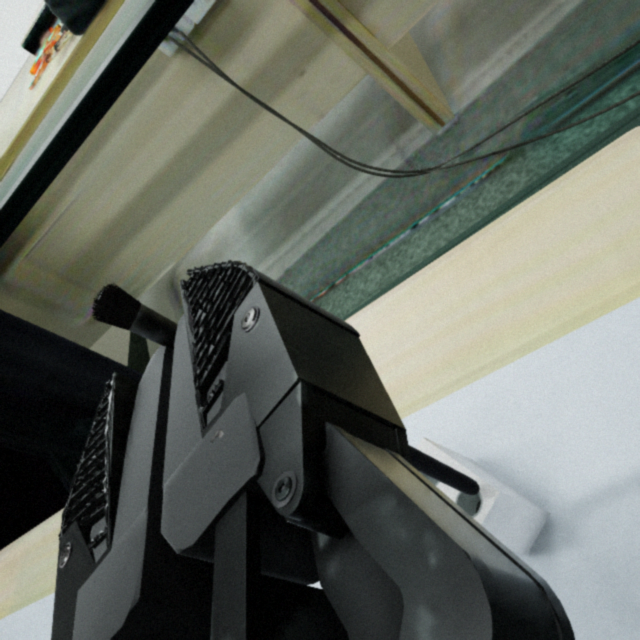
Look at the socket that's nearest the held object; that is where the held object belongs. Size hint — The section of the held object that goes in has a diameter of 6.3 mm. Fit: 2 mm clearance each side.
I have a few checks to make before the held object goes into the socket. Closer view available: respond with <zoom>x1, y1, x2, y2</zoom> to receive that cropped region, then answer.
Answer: <zoom>420, 440, 530, 550</zoom>
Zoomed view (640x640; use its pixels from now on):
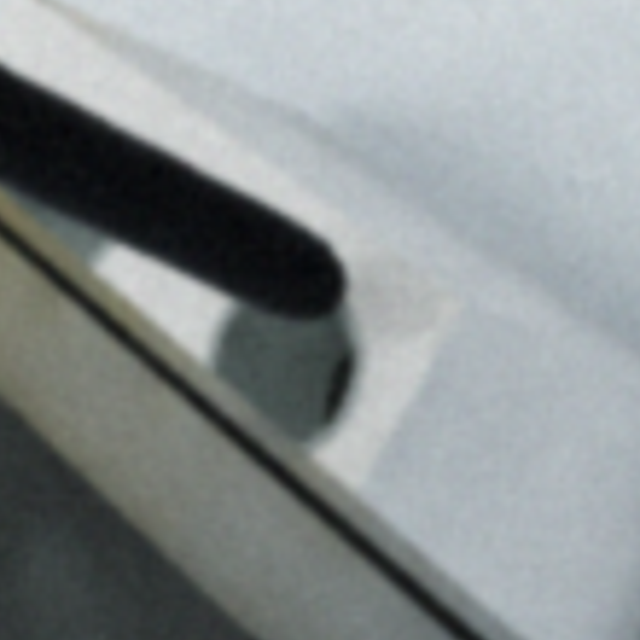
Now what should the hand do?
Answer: Tilt the held object's back end 3.4° down in the image and 9.1° closer to the camera, pivoting on its leading end. Shift the held object 0.5 cm down in the image and 0.4 cm farther from the camera. Then push it straight in.
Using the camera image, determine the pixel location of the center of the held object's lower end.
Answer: (332, 293)
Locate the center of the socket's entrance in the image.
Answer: (283, 365)
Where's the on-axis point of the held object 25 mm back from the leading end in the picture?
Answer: (57, 153)
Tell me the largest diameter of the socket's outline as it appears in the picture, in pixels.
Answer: 164 px
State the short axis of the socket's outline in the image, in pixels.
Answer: 136 px
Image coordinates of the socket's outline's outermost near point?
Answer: (348, 392)
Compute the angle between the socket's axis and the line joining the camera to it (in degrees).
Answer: 35.7°
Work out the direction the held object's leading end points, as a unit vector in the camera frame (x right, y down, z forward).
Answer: [0.77, 0.46, 0.44]
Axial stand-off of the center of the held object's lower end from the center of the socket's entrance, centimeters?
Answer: 0.3 cm
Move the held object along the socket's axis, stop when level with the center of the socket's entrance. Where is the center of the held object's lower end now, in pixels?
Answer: (356, 303)
